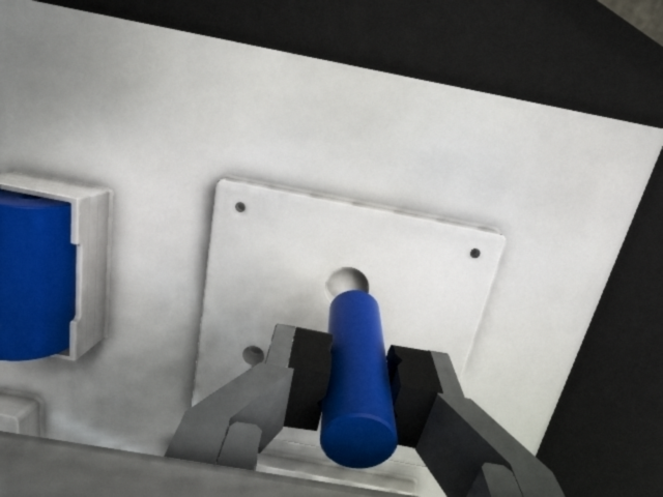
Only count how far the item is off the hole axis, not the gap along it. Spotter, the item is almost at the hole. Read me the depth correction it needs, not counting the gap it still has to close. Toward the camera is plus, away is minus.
-3.6 mm

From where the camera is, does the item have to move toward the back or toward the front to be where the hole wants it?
back

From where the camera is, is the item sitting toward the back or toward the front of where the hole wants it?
front

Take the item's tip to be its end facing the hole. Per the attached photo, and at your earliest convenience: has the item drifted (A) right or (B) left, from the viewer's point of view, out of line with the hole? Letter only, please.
A

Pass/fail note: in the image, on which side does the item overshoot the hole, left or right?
Right

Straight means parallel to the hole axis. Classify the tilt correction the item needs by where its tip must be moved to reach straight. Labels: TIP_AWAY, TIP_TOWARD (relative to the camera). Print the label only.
TIP_AWAY

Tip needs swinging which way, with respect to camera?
Away from the camera.

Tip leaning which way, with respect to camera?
Toward the camera.
